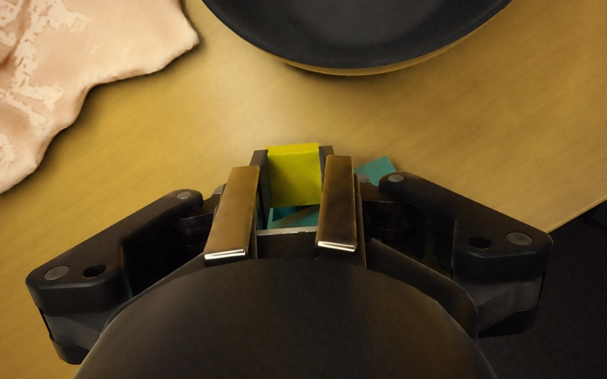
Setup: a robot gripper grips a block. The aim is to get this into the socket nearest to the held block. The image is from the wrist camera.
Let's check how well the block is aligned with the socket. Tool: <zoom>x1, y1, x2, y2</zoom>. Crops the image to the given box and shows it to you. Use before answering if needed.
<zoom>260, 110, 410, 260</zoom>
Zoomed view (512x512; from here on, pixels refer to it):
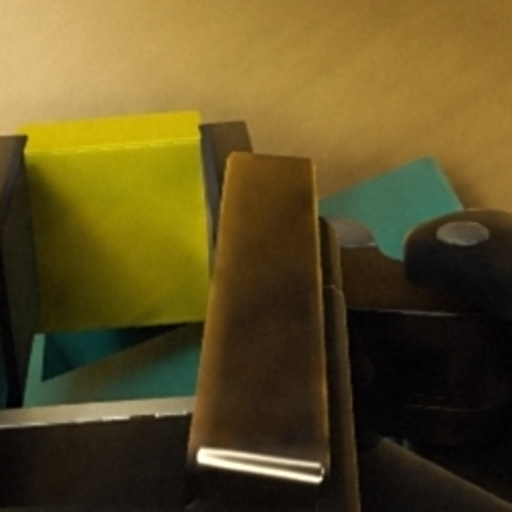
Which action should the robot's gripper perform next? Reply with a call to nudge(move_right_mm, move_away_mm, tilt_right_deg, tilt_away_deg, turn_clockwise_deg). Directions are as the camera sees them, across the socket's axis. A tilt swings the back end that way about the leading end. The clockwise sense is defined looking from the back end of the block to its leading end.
nudge(-0.3, 11.6, -20, -2, 1)
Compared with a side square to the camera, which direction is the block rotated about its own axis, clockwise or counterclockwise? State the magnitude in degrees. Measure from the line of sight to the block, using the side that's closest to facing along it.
clockwise, 2 degrees
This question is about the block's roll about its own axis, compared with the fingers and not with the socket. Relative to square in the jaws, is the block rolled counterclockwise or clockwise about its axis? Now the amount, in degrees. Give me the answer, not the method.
counterclockwise, 1 degree
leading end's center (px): [124, 308]
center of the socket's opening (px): [127, 319]
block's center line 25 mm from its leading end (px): [108, 137]
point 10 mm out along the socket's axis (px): [99, 265]
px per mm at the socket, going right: 6.6
